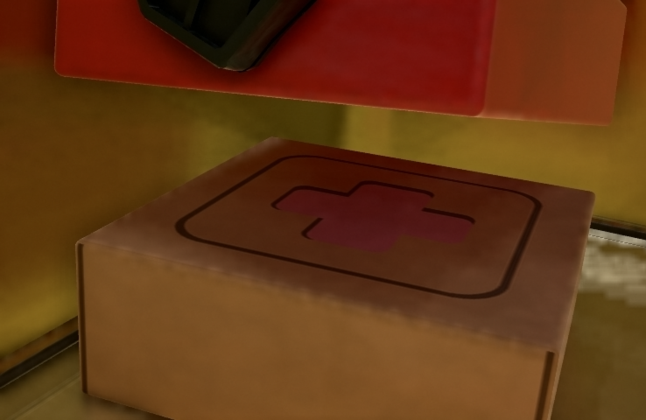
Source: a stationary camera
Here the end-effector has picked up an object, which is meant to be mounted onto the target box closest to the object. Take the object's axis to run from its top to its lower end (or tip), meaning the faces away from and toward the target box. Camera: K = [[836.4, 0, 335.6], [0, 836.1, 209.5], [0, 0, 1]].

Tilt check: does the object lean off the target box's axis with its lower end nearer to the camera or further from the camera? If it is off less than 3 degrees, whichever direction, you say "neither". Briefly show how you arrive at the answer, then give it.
Lower end at (388, 106)
10 mm back along its center line: (395, 40)
If it were straight, that would be at (395, 40)
The difference has a component of 2.3 px further from the camera
At about 1.03 px/mm, that's 2.3 / 1.03 = 2.2 mm
Its top leans asin(2.2 / 10) = 13° that way, so its lower end points nearer to the camera
So: Nearer

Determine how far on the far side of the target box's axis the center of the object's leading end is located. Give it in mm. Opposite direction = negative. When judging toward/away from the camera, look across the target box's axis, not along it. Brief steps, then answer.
Lower end at (388, 106), target box at (373, 210)
Gap along the axis ≈ 12.4 mm
Pushed straight on, it lands at (380, 183)
Its miss has a component of 28.1 px further from the camera
Scale that way ≈ 2.18 px/mm
Offset = 28.1 / 2.18 = 12.9 mm
So: +12.9

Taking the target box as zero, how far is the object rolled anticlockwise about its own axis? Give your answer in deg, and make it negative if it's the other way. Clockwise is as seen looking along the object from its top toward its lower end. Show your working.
Across its lower end, its midline runs from (239, 91) to (567, 123)
Matched to the target box, that would run from (229, 90) to (570, 123)
So it's rolled about 7° clockwise
So: -7

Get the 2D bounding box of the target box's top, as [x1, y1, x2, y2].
[68, 131, 599, 355]

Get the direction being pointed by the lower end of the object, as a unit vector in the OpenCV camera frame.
[-0.09, 0.99, 0.13]
